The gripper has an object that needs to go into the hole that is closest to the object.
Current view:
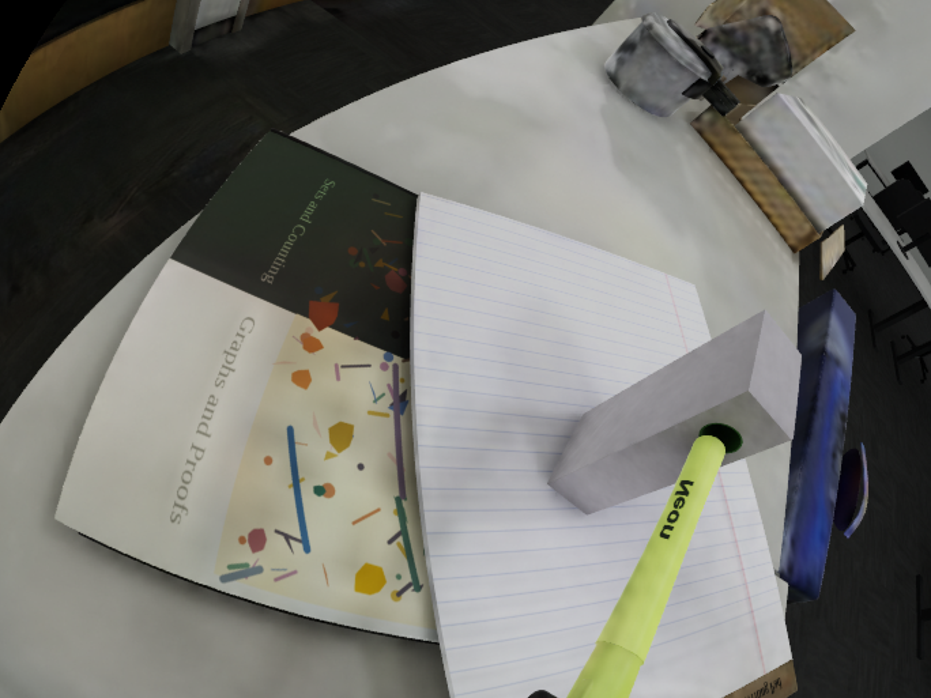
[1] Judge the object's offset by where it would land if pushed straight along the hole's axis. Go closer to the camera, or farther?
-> Closer.
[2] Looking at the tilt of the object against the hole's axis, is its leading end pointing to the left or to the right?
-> right
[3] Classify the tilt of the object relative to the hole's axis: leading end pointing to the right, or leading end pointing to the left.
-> right
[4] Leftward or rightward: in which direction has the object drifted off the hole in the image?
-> Leftward
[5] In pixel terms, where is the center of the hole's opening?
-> (720, 438)
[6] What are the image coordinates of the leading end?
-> (711, 444)
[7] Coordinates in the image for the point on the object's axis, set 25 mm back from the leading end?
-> (686, 501)
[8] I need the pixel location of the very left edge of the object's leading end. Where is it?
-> (696, 439)
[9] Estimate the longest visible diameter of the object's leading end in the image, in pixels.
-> 31
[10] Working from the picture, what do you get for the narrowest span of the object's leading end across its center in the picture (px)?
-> 21
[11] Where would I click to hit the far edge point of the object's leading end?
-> (708, 454)
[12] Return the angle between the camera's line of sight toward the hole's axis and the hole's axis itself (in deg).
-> 47.7
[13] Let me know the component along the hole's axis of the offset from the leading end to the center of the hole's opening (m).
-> 0.0021
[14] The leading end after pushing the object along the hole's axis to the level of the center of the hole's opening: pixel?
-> (712, 439)
